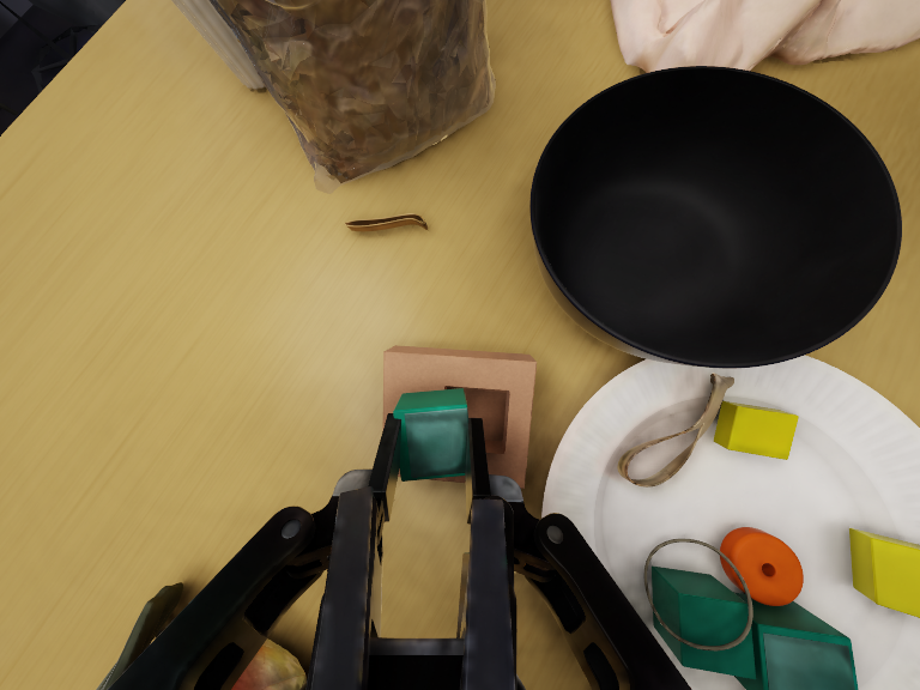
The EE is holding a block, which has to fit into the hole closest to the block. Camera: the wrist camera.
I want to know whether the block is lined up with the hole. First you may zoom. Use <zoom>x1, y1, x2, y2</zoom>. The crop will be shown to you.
<zoom>330, 310, 560, 540</zoom>
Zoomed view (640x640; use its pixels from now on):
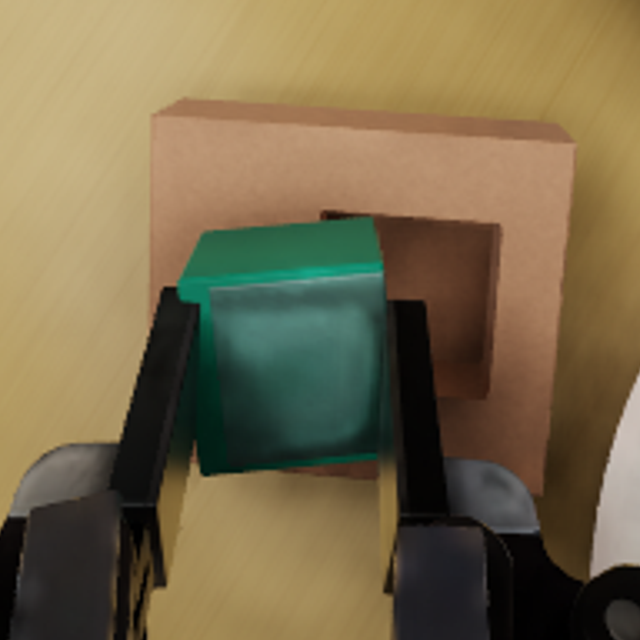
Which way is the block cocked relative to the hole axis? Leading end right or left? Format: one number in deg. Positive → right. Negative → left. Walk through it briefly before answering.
Leading end at (296, 308)
20 mm back along its center line: (291, 357)
If it were straight, that would be at (278, 357)
The difference has a component of 13.1 px right
At about 5.87 px/mm, that's 13.1 / 5.87 = 2.2 mm
Its tail end leans asin(2.2 / 20) = 6° that way, so its leading end points left
Final answer: -6
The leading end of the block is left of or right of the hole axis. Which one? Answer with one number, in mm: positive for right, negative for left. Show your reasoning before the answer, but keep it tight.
Leading end at (296, 308), hole at (405, 306)
Gap along the axis ≈ 8.0 mm
Pushed straight in, it lands at (301, 292)
Its miss has a component of 104.1 px left
Scale that way ≈ 4.9 px/mm
Offset = 104.1 / 4.9 = 21.2 mm
Final answer: -21.2
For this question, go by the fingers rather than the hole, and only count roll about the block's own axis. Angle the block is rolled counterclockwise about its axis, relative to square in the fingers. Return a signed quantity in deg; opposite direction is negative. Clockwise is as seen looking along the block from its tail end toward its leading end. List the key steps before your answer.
Across its leading end, its midline runs from (210, 316) to (381, 300)
Square in the fingers, that would run from (209, 305) to (381, 311)
So it's rolled about 8° counterclockwise
Final answer: 8
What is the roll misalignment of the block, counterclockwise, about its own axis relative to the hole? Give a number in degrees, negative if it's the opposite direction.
7
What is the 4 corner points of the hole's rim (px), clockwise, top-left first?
(319, 209), (504, 223), (488, 400), (310, 385)
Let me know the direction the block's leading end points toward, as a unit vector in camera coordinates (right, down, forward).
[-0.05, -0.15, 0.99]
